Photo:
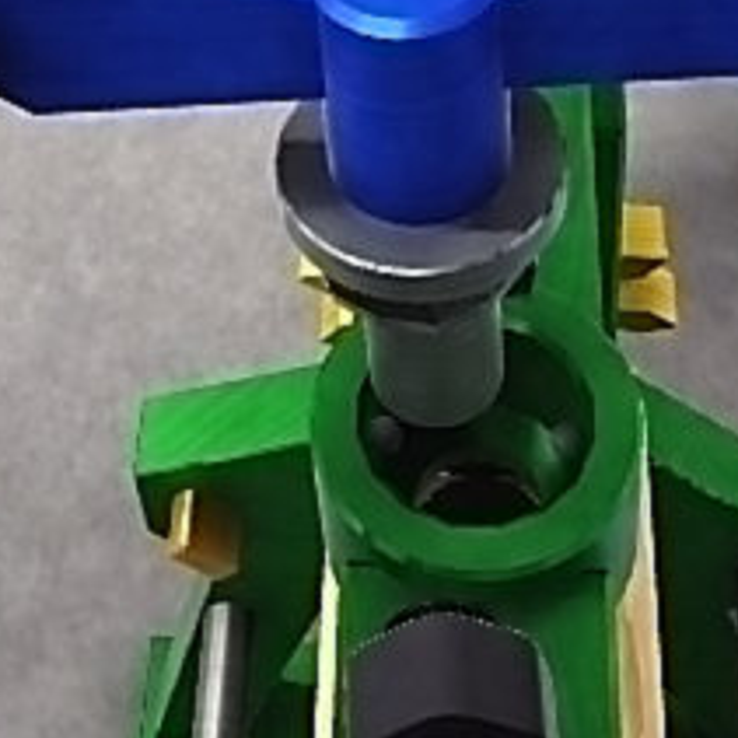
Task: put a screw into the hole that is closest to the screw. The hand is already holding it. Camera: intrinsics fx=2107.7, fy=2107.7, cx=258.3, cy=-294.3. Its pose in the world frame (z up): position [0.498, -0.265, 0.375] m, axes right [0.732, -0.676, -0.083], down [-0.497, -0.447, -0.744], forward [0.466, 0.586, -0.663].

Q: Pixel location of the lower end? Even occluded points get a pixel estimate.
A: [437, 379]

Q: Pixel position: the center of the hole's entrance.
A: [474, 415]

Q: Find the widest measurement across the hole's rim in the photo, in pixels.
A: 224

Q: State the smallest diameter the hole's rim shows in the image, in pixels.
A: 202

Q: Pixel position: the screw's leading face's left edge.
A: [371, 381]

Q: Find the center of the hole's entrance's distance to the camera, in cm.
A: 20.1 cm

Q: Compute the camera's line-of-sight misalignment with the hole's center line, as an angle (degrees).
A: 29.6

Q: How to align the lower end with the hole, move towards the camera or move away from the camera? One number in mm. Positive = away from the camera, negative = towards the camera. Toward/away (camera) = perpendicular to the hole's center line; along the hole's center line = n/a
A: -2.8

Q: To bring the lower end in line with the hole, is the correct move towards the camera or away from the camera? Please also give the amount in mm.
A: 2.8 mm towards

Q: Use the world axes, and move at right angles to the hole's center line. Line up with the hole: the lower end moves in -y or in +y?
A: -y

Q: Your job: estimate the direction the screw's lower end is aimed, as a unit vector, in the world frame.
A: [-0.05, -0.08, -1.00]

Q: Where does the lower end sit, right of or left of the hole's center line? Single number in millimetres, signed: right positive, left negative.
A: -3.2

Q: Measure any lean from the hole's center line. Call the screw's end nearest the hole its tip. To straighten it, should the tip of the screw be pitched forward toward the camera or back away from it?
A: The tip should be pitched back away from the camera.

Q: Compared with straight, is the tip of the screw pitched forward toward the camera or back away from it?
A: The tip is pitched forward toward the camera.

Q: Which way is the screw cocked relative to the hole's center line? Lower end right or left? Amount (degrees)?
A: 1.0 deg right

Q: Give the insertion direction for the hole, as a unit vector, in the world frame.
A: [0.00, 0.00, -1.00]

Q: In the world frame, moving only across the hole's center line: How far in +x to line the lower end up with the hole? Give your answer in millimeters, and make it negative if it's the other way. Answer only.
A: +0.3

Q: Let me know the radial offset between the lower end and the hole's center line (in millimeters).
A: 4.3
